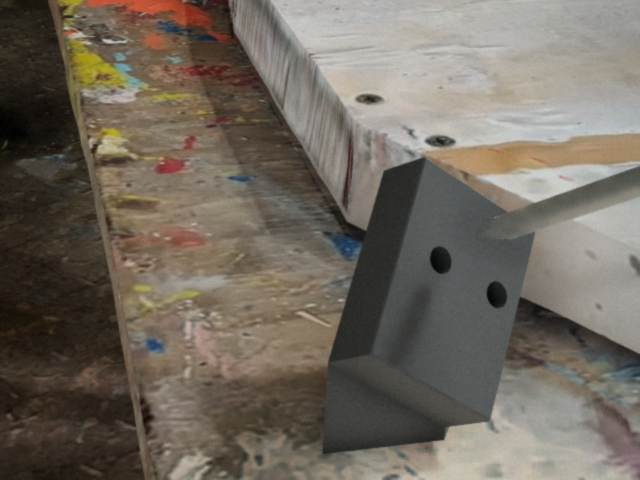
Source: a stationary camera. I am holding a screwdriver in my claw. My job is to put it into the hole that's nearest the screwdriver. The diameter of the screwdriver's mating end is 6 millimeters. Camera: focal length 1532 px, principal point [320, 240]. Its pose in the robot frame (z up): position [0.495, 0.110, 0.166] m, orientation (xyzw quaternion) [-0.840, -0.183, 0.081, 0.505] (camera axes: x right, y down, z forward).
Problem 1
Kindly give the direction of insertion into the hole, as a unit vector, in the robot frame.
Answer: [-0.76, 0.33, -0.56]

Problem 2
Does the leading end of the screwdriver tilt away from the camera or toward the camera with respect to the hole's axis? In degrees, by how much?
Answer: 4 deg away

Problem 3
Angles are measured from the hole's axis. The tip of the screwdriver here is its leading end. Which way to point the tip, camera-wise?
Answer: Toward the camera.

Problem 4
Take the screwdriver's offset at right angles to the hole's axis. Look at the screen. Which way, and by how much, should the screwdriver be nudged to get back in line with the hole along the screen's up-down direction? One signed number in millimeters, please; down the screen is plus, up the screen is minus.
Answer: +3.1 mm

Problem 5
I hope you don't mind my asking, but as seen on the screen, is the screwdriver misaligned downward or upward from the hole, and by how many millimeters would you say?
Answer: Upward, 3.1 mm

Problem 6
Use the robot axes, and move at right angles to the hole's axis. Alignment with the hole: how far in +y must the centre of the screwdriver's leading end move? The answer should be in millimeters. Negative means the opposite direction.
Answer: -3.1

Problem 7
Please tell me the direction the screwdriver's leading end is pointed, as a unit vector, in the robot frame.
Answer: [-0.71, 0.37, -0.60]

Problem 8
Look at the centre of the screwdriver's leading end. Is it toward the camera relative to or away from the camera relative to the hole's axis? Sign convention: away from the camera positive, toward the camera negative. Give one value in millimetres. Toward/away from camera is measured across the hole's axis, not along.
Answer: 2.3

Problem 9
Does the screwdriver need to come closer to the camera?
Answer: Yes.

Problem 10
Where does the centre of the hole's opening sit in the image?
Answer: [440, 260]

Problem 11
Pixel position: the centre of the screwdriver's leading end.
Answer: [478, 236]

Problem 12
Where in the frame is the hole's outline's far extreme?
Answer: [450, 257]

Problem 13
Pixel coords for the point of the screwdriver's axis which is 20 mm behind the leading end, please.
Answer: [535, 217]

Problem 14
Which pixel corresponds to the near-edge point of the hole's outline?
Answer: [430, 262]

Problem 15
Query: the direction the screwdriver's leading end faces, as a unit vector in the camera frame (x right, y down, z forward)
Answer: [-0.54, 0.21, 0.82]

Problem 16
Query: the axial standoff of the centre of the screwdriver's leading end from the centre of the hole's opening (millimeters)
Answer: 11.6

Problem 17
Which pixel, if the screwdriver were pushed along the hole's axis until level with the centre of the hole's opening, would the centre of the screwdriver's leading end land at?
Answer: [444, 245]

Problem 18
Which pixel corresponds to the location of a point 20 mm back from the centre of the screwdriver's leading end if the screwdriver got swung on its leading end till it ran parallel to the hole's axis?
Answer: [540, 219]
